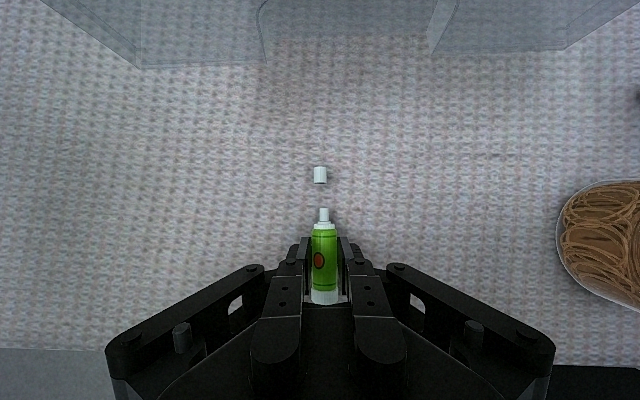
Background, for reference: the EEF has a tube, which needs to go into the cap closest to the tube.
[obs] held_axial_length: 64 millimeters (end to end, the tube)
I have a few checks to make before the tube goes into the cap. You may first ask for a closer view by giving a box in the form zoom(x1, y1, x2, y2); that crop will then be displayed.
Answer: zoom(270, 160, 370, 260)
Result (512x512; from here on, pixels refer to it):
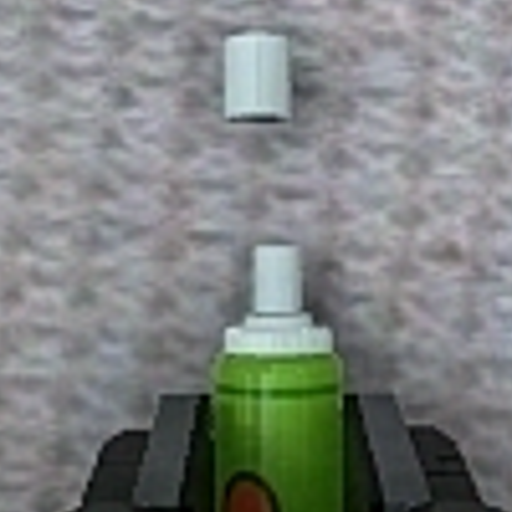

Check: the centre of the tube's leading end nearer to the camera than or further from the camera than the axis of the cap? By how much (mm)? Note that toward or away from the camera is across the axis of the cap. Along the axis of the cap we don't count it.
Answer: Can't tell exactly from this view: somewhere between 25 mm nearer and 2 mm further. A closer look or another angle would help.

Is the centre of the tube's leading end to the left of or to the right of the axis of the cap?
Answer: right

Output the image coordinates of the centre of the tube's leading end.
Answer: (276, 247)

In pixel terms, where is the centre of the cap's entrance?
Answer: (256, 118)

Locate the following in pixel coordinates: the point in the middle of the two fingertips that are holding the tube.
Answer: (279, 481)

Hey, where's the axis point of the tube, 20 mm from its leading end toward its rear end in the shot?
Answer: (278, 392)

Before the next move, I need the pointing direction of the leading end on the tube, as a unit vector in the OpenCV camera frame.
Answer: [-0.01, -1.00, 0.04]

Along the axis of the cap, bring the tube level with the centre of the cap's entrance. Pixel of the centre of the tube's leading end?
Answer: (275, 116)

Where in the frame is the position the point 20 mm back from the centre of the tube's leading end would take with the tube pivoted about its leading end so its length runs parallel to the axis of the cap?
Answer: (278, 392)

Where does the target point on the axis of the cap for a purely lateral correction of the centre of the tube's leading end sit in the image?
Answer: (258, 247)

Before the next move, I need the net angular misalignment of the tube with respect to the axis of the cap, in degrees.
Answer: 0 degrees
